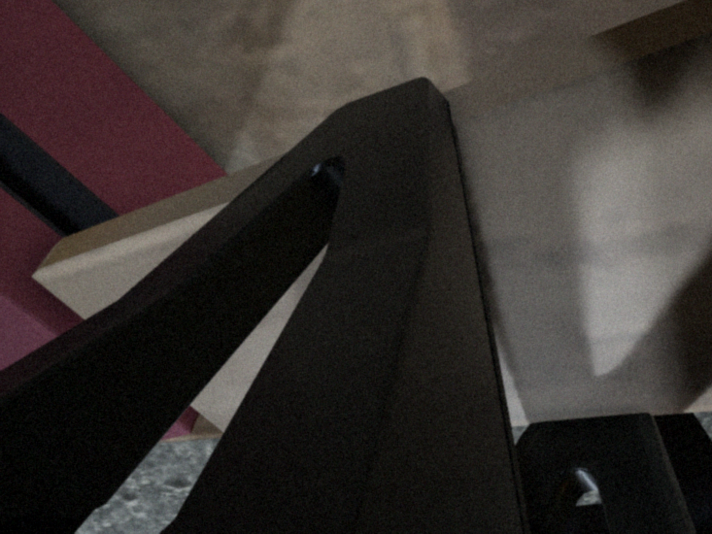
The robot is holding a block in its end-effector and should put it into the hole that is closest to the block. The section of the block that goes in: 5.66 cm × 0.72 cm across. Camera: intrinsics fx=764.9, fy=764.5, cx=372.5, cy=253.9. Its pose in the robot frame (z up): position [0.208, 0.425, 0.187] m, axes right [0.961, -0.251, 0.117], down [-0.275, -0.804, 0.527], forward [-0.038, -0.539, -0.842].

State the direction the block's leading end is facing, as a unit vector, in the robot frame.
[-0.85, -0.26, -0.46]

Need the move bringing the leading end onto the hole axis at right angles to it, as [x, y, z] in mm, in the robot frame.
[-1.8, 24.7, -16.7]

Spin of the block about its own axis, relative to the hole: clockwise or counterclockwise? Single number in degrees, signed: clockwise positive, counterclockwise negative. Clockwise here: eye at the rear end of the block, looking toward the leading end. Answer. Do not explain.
0

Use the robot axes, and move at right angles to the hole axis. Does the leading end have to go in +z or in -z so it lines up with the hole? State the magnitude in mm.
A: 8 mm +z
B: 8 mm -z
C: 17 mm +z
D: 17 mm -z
D

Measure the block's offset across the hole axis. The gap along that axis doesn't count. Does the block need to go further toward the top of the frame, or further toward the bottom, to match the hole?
Further toward the top

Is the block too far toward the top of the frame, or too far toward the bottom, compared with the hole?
Too far toward the bottom

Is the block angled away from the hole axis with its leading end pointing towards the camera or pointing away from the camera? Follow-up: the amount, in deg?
0 degrees

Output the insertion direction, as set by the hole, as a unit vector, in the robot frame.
[-0.83, -0.35, -0.43]
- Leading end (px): [154, 355]
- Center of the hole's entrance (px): [82, 218]
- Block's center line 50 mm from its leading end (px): [364, 313]
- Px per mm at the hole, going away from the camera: 4.3
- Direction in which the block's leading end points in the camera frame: [-0.80, 0.20, 0.56]
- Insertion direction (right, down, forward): [-0.76, 0.28, 0.58]
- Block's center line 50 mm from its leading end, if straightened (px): [351, 286]
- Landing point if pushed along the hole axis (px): [131, 362]
